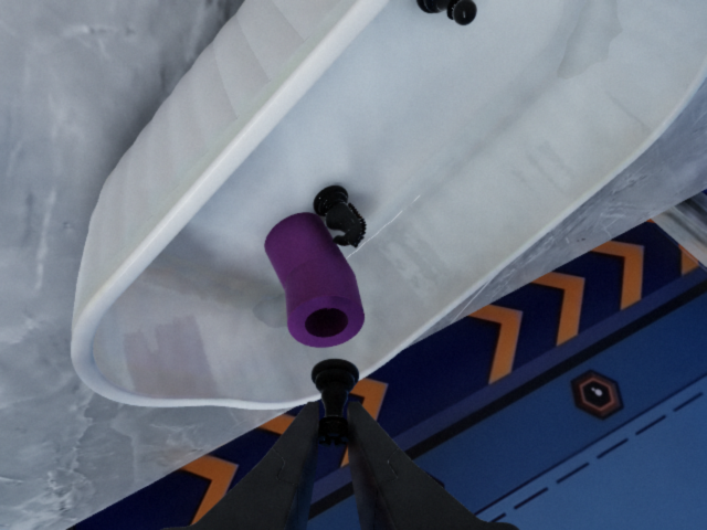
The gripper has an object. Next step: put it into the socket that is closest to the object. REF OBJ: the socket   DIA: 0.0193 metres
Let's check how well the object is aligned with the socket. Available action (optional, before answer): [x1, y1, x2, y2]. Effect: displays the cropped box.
[250, 260, 480, 490]
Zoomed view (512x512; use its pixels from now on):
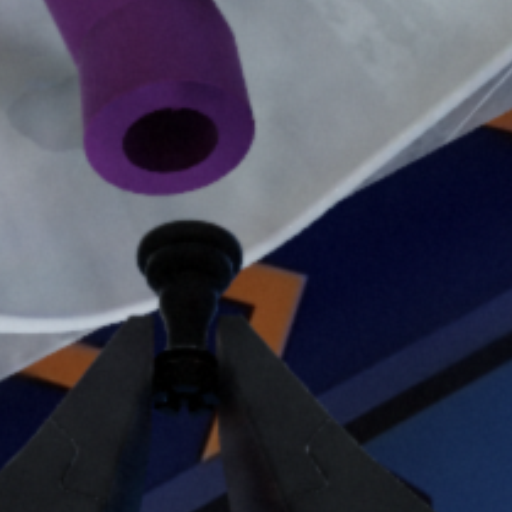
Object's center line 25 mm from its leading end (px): [185, 382]
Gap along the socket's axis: 31 mm
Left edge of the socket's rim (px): [122, 148]
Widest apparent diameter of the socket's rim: 97 px
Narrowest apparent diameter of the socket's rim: 64 px
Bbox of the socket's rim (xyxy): [122, 107, 218, 172]
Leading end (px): [190, 248]
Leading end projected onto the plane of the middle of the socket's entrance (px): [169, 116]
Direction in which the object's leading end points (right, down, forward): [0.00, -0.68, 0.73]
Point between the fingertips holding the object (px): [192, 330]

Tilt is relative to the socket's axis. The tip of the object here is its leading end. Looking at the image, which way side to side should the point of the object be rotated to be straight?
Left

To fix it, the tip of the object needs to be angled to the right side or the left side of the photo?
It needs to be angled to the left side.
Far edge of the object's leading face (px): [194, 278]
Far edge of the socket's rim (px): [175, 172]

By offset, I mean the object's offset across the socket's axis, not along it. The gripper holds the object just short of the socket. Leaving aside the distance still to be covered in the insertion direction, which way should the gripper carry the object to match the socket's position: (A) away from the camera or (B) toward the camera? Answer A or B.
A
